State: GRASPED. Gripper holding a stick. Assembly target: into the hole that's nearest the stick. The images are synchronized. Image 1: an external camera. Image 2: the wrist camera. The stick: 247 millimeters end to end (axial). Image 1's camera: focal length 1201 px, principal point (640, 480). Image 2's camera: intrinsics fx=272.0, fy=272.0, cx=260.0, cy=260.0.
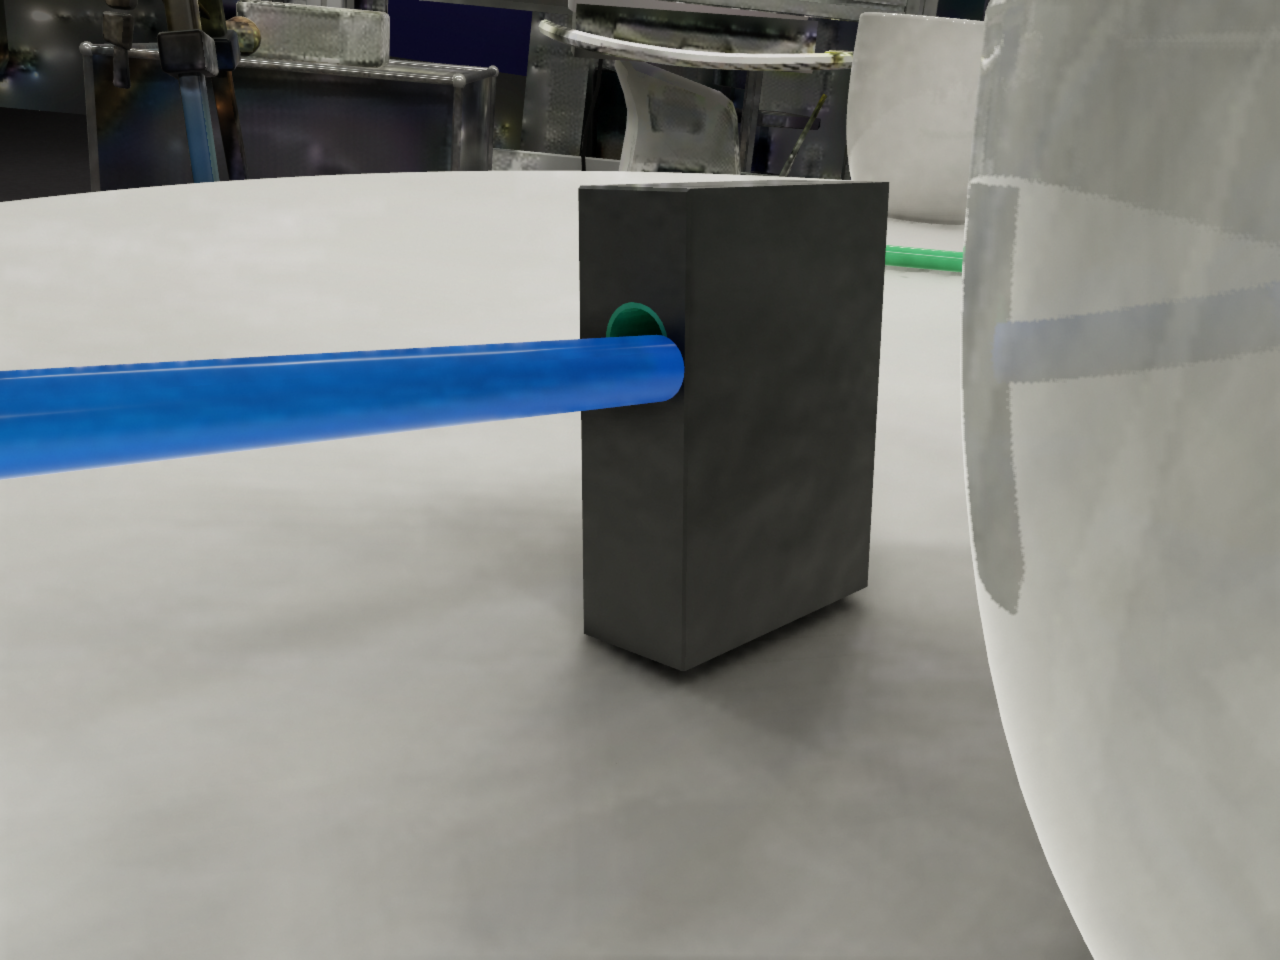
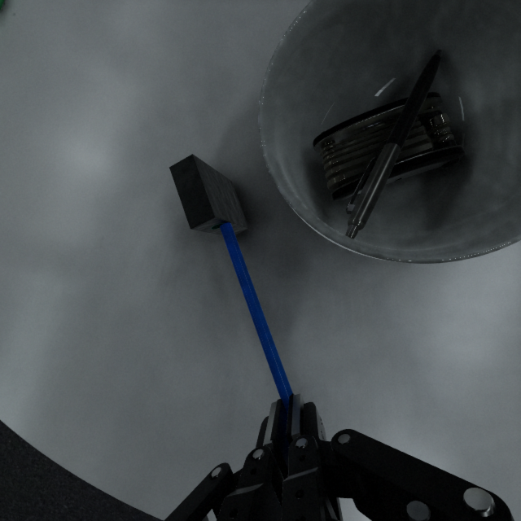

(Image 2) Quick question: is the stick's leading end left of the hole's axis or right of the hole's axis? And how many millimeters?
right, 5 mm

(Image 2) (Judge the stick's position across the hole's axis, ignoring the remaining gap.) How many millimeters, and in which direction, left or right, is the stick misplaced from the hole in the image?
5 mm, right
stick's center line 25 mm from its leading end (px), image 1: (503, 382)
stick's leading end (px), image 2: (225, 225)
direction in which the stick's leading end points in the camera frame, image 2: [-0.35, -0.92, 0.19]
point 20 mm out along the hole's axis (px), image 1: (512, 364)
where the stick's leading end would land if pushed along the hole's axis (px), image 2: (225, 224)
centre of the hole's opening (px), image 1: (636, 343)
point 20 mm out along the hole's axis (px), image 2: (227, 254)
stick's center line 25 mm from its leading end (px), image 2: (237, 259)
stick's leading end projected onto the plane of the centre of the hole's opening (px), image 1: (662, 367)
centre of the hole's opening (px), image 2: (217, 226)

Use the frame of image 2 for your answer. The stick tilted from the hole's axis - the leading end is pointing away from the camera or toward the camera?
away

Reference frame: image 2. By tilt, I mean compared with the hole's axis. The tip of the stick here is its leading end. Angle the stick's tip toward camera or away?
toward

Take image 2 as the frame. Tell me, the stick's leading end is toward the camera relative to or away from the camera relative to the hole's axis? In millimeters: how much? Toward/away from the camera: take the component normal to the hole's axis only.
away, 1 mm
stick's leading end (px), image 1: (658, 368)

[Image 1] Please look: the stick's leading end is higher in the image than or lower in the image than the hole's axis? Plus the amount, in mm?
lower, 3 mm

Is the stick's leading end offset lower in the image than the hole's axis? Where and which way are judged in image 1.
yes
